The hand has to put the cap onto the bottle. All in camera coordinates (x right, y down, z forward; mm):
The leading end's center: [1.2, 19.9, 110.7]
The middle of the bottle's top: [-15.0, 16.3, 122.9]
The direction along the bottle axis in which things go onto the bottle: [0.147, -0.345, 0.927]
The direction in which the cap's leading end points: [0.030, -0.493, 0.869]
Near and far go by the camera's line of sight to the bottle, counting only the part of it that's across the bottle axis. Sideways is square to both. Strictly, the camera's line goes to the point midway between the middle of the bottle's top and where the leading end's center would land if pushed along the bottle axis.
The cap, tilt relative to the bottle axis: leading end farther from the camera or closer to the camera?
Closer
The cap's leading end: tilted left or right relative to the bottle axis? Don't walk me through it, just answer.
Left
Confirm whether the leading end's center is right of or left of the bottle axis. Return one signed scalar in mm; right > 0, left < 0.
16.4
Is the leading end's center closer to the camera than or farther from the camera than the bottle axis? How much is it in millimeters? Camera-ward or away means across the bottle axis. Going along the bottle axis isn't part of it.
Closer, 7.2 mm
